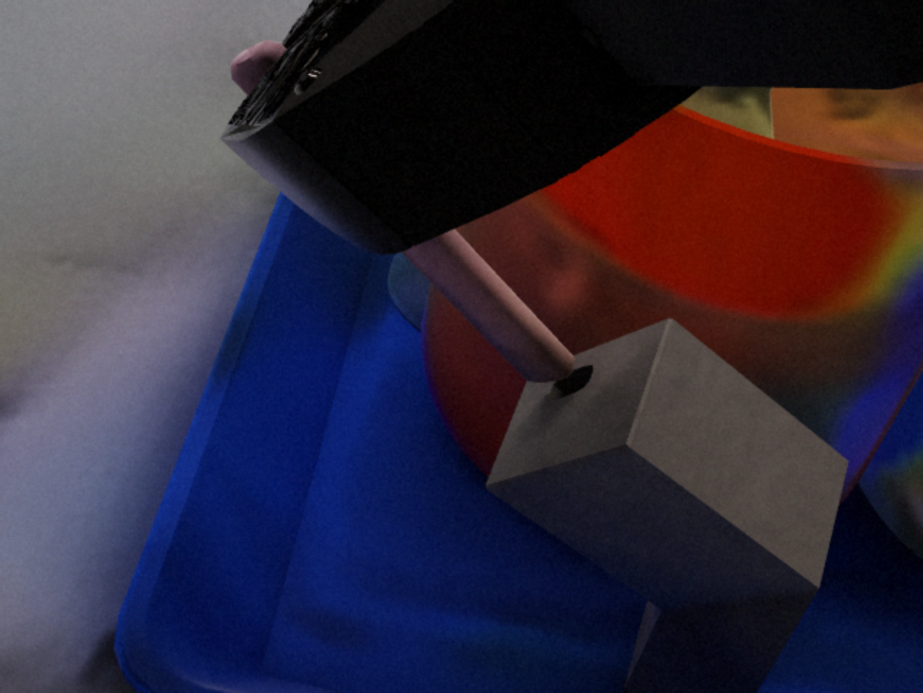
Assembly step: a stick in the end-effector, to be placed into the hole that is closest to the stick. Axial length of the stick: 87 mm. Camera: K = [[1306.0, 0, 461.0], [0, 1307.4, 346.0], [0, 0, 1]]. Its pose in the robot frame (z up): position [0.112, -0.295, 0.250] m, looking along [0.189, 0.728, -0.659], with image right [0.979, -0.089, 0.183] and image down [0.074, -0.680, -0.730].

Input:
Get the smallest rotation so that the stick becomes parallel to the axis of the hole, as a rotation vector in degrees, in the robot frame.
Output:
[-4, -11, -2]

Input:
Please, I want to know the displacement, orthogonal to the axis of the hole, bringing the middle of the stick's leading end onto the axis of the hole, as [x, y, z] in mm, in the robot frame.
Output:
[0.4, -1.1, 1.1]

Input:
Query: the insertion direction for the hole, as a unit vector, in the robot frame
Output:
[0.85, -0.18, -0.50]

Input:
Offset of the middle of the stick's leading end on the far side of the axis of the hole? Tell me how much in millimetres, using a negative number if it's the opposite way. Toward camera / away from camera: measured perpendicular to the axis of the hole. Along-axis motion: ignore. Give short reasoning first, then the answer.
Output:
Leading end at (555, 374), hole at (570, 382)
Gap along the axis ≈ 3.1 mm
Pushed straight in, it lands at (566, 382)
Its miss has a component of 3.5 px away from the camera
Scale that way ≈ 2.23 px/mm
Offset = 3.5 / 2.23 = 1.6 mm
Final answer: 1.6

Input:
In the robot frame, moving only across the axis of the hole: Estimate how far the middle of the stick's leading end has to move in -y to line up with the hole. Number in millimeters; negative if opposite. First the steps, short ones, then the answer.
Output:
Move down in the image ≈ -0.5 mm, along [-0.52, -0.47, -0.71]
Move away from the camera ≈ -1.6 mm, along [-0.11, 0.86, -0.49]
y: -0.5 × -0.47 + -1.6 × 0.86 = -1.1 mm
Final answer: 1.1

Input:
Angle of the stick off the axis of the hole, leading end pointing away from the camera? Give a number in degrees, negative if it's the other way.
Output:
9

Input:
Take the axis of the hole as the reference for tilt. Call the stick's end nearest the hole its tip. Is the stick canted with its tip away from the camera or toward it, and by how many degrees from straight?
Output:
Tip away from the camera, 9°
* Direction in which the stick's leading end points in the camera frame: [0.61, 0.61, 0.50]
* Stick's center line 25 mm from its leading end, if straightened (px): (459, 302)
